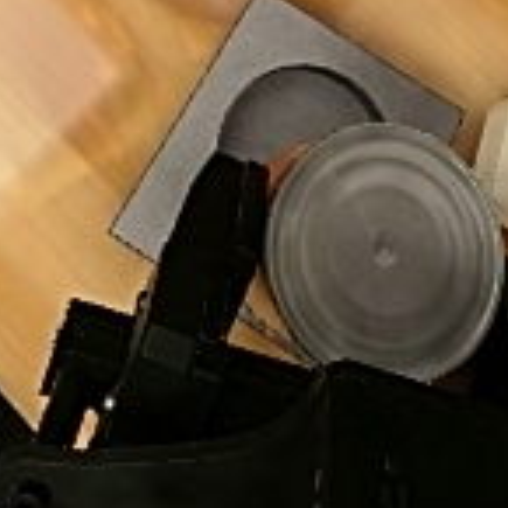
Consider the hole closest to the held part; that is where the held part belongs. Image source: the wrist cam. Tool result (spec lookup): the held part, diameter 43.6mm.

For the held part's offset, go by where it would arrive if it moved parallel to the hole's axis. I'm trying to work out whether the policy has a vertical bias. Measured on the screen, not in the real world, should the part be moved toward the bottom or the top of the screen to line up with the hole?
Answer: Top
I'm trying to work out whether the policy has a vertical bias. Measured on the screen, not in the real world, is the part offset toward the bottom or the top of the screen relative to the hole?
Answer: Bottom
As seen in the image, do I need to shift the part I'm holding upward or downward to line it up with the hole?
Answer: upward
